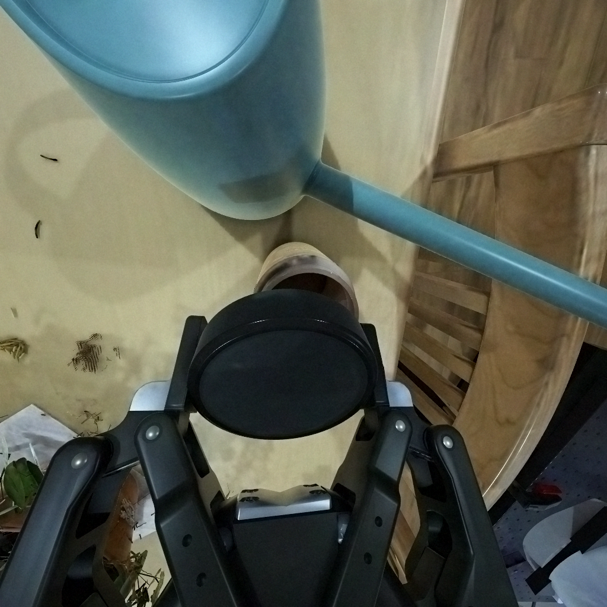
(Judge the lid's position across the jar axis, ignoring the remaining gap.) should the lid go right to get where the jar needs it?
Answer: yes
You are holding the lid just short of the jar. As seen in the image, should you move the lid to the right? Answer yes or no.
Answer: Yes
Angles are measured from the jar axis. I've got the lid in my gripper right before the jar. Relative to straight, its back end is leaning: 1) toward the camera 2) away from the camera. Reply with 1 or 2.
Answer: 2
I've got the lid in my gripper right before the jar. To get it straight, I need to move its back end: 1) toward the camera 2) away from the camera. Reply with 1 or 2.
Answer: 1
